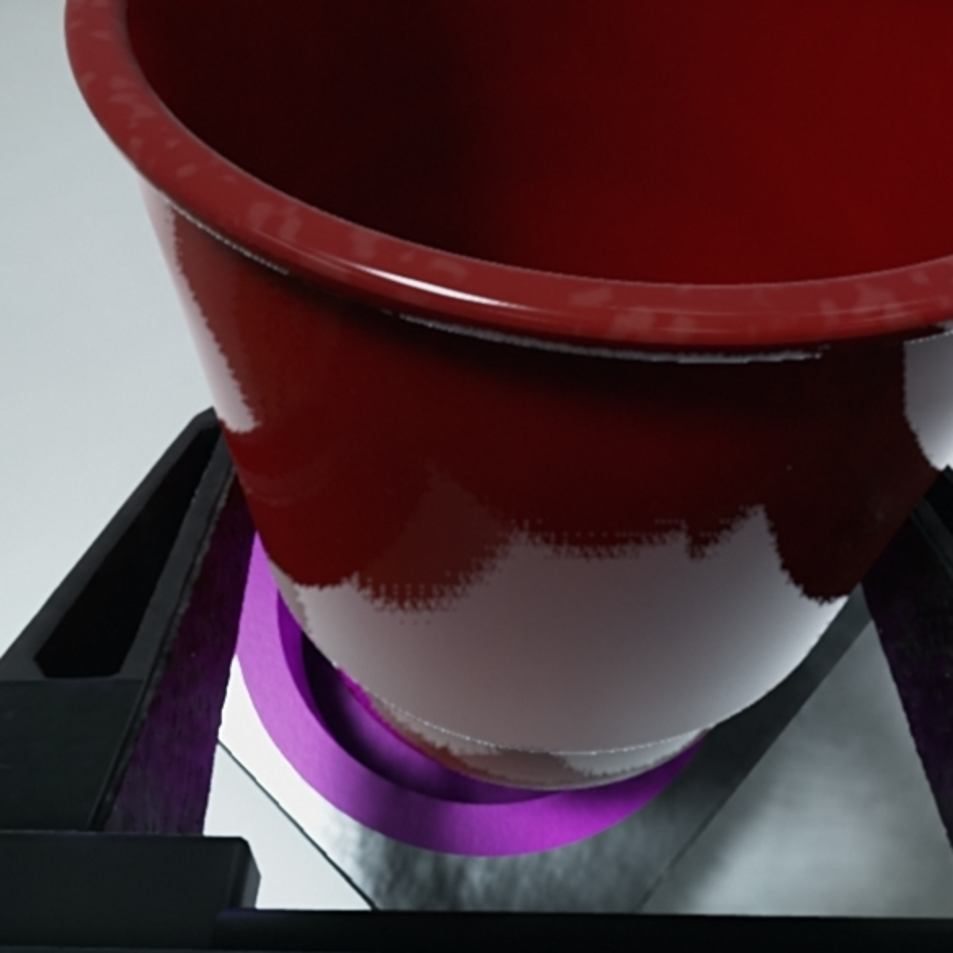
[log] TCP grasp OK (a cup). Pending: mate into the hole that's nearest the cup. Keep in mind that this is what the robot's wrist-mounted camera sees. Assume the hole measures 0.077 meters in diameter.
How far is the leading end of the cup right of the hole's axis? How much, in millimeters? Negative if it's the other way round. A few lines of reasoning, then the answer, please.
Lower end at [538, 576], hole at [486, 586]
Gap along the axis ≈ 23.9 mm
Pushed straight in, it lands at [528, 617]
Its miss has a component of 46.0 px right
Scale that way ≈ 5.46 px/mm
Offset = 46.0 / 5.46 = 8.4 mm
Answer: +8.4
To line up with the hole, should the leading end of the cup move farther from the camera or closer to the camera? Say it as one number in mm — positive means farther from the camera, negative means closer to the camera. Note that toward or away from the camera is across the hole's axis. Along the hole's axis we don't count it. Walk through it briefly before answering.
Lower end at [538, 576], hole at [486, 586]
Gap along the axis ≈ 23.9 mm
Pushed straight in, it lands at [528, 617]
Its miss has a component of 24.7 px closer to the camera
Scale that way ≈ 5.24 px/mm
Offset = 24.7 / 5.24 = 4.7 mm
Answer: +4.7
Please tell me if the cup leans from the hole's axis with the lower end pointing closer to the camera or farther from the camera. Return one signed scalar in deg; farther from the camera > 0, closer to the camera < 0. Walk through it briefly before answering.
If it were straight, the cup would be seen about 19° from end-on
It's seen about 32° from end-on
Its top leans 32 - 19 = 13° farther from the camera, so its lower end points closer to the camera
Answer: -13
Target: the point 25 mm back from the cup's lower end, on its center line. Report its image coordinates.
[552, 476]
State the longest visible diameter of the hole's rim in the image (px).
419
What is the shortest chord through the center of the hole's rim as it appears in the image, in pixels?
399
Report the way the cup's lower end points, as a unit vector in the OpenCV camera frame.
[-0.02, 0.58, 0.81]
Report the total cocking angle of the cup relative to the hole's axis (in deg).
14
